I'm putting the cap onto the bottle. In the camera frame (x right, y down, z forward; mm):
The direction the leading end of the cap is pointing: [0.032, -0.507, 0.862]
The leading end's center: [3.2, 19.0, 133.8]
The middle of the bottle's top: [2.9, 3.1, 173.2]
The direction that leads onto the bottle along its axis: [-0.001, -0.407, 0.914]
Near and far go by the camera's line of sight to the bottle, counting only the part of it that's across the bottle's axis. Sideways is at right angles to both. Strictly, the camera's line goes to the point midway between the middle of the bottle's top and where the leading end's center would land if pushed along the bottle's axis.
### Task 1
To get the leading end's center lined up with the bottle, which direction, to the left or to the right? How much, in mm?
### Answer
0 mm

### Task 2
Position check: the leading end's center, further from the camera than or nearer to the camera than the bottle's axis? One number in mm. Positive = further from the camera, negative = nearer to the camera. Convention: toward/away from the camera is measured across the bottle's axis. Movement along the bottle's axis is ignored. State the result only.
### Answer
-2

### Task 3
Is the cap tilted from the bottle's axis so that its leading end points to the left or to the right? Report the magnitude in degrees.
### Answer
right, 2 degrees

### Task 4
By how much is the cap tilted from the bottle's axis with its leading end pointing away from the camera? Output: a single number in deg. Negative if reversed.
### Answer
-6
